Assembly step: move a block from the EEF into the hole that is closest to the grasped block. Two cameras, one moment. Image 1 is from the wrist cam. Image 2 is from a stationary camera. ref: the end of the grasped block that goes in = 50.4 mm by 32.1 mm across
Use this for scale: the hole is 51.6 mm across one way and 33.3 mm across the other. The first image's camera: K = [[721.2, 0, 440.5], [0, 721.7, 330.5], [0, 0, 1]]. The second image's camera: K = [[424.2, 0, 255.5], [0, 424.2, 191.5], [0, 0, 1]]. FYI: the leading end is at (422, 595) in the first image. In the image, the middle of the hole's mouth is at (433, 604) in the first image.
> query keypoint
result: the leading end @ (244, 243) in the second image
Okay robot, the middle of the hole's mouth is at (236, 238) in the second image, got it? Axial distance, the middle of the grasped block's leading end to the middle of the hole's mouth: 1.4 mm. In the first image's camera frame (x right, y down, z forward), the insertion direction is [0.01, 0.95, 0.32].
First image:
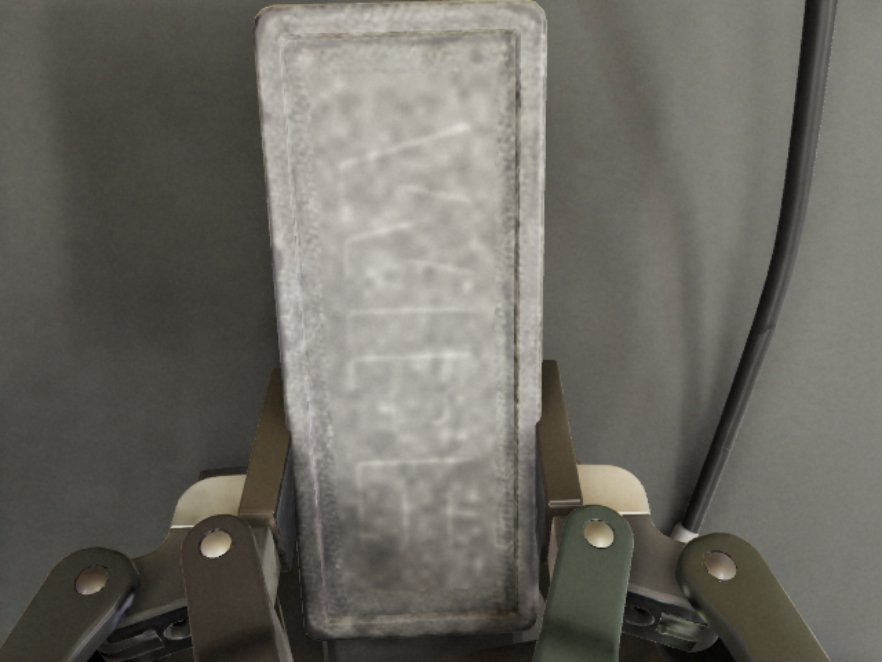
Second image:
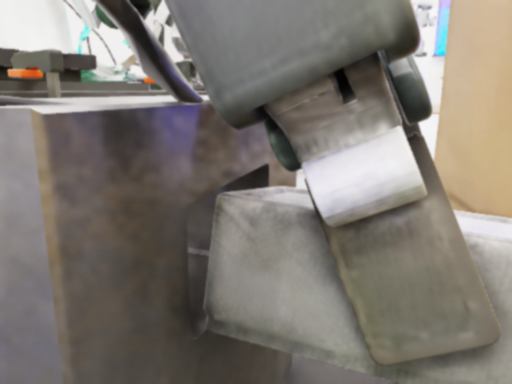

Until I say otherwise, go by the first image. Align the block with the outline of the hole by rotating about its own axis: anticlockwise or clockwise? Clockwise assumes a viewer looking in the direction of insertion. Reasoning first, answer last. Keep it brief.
Across its leading end, its midline runs from (319, 599) to (525, 592)
Matched to the hole, that would run from (318, 611) to (521, 580)
So it's rolled about 11° clockwise
Answer: anticlockwise
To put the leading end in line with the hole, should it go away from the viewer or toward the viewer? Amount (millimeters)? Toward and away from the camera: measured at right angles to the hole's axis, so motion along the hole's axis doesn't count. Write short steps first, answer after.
The first image: leading end at (422, 595), hole at (433, 604)
The second image: leading end at (244, 243), hole at (236, 238)
Let g be the gap along the axis, d the offset away from the first image's camera, and s the offset to the right in the first image
s ≈ -2.4 mm
In the first image it looks 2.1 mm out along the axis: 0.77 g + 0.63 d + 0.01 s = 2.1
In the second image it looks 1.0 mm across the axis (down is positive): 0.98 d + 0.2 s = 1.0
Solving: g = 1.5 mm, d = 1.5 mm
Answer: toward, 1.5 mm
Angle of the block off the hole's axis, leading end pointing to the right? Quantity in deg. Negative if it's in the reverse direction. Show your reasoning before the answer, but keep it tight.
Leading end at (422, 595)
50 mm back along its center line: (414, 394)
If it were straight, that would be at (417, 399)
The difference has a component of 2.8 px to the left
At about 4.67 px/mm, that's 2.8 / 4.67 = 0.6 mm
Its rear end leans asin(0.6 / 50) = 1° that way, so its leading end points to the right
Answer: 1
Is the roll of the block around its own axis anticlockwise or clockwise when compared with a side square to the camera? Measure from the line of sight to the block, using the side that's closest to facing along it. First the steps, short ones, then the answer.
Across its leading end, its midline runs from (319, 599) to (525, 592)
Square to the camera, that would run from (319, 601) to (524, 590)
So it's rolled about 2° clockwise
Answer: clockwise
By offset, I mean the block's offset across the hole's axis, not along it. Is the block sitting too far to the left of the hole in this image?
Yes
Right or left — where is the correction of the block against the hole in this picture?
Right
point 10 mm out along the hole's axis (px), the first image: (432, 568)
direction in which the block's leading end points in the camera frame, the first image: [0.03, 0.96, 0.26]
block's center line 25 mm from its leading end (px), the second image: (335, 261)
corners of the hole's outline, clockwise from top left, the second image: (185, 201), (268, 162), (268, 261), (191, 345)
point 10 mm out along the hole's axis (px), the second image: (271, 243)
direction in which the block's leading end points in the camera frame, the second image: [-0.93, -0.14, 0.33]
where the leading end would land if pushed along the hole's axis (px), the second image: (239, 242)
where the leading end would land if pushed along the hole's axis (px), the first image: (422, 600)
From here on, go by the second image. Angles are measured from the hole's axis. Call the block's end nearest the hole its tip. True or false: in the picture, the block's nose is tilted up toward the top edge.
True
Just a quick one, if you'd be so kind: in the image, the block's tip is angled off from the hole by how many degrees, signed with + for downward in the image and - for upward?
-3°
